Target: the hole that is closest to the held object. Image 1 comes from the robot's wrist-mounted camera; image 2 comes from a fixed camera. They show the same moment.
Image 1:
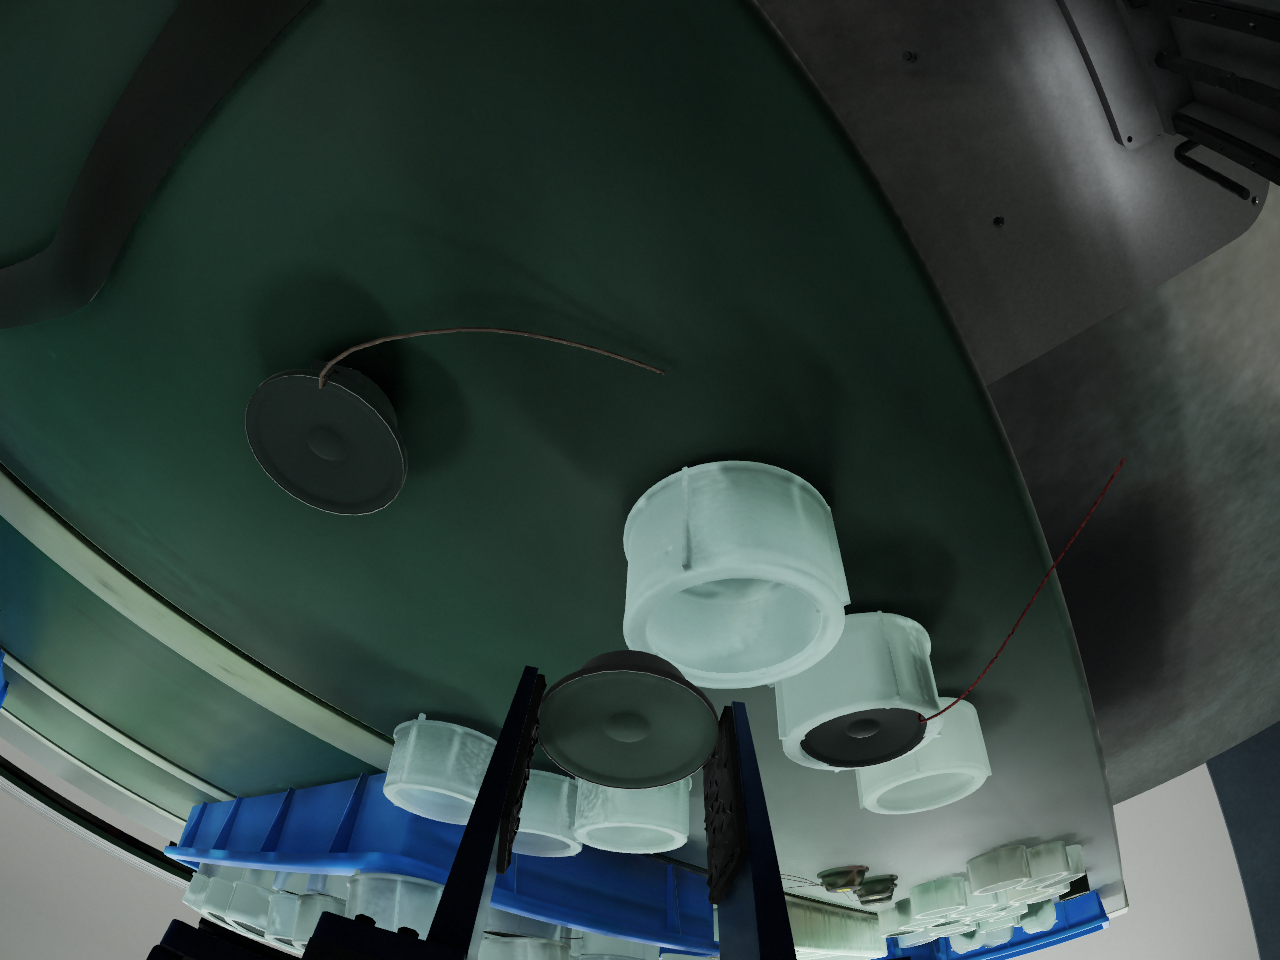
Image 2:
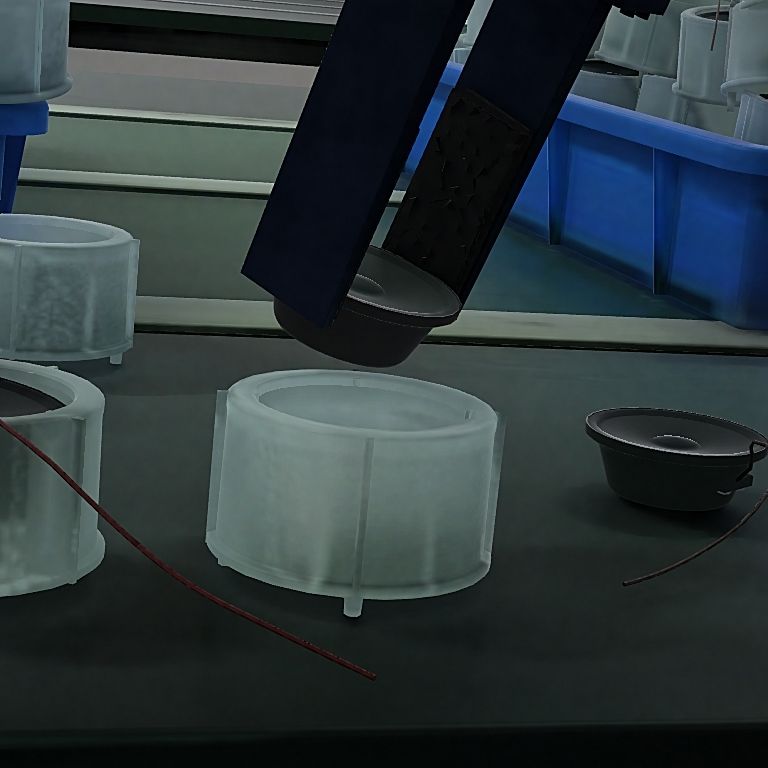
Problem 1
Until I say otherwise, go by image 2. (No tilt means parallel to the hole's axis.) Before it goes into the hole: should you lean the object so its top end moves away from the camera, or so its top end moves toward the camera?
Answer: away
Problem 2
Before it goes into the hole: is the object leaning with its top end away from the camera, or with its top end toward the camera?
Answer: toward
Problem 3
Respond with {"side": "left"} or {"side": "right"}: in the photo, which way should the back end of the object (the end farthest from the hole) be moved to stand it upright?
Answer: {"side": "left"}
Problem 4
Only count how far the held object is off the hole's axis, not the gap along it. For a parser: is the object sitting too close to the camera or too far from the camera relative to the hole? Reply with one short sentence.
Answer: It is too far from the camera.
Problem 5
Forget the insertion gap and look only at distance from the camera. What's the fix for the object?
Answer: Move it toward the camera.
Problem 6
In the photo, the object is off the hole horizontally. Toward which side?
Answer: The left side
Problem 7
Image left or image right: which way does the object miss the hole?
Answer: Image left
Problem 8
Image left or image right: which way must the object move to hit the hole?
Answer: Image right
